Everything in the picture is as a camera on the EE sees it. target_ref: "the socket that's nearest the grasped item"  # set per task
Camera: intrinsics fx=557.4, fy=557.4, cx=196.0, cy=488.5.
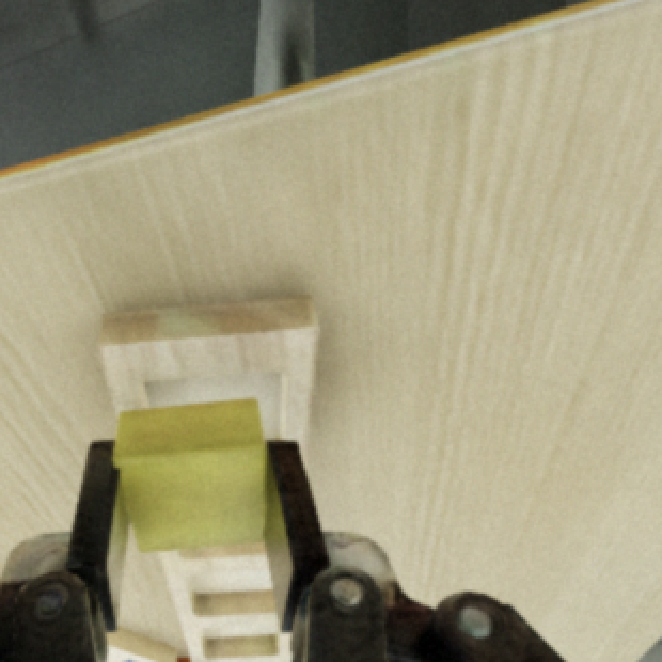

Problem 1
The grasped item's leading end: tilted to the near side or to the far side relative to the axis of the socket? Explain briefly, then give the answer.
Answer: Leading end at [195, 453]
10 mm back along its center line: [195, 482]
If it were straight, that would be at [195, 486]
The difference has a component of 3.2 px to the near side
At about 2.74 px/mm, that's 3.2 / 2.74 = 1.2 mm
Its rear end leans asin(1.2 / 10) = 7° that way, so its leading end points to the far side
Answer: far side
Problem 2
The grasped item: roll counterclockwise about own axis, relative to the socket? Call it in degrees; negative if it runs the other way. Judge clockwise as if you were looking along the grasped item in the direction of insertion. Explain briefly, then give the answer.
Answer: Across its leading end, its midline runs from [131, 459] to [260, 447]
Matched to the socket, that would run from [131, 459] to [260, 448]
So it's rolled about 1° counterclockwise
Answer: 1
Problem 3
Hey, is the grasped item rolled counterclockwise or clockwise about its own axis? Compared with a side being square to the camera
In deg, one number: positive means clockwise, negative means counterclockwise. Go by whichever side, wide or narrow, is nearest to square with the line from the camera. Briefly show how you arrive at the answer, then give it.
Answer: Across its leading end, its midline runs from [131, 459] to [260, 447]
Square to the camera, that would run from [130, 455] to [260, 452]
So it's rolled about 6° counterclockwise
Answer: -6
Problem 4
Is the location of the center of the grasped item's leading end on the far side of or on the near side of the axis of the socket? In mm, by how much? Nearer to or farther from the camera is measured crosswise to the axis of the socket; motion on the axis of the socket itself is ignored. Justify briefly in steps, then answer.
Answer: Leading end at [195, 453], socket at [216, 428]
Gap along the axis ≈ 21.8 mm
Pushed straight in, it lands at [193, 392]
Its miss has a component of 37.1 px to the near side
Scale that way ≈ 2.66 px/mm
Offset = 37.1 / 2.66 = 13.9 mm
Answer: 13.9 mm to the near side
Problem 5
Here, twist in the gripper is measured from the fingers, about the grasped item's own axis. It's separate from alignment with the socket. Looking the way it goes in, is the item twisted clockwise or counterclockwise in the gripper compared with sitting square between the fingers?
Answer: It's twisted counterclockwise in the gripper.
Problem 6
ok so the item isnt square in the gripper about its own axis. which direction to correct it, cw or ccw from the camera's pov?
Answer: cw
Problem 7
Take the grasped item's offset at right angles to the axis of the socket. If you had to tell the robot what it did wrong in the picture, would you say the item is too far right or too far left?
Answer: I'd say it's too far left.
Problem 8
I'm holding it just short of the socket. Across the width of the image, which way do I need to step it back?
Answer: To the right.
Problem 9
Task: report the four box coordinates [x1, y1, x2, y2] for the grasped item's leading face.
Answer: [117, 395, 262, 503]
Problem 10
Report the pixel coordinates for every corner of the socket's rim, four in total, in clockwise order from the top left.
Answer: [134, 382], [288, 369], [284, 467], [156, 477]
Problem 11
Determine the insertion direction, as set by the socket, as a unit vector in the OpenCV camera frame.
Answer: [-0.02, -0.78, 0.62]
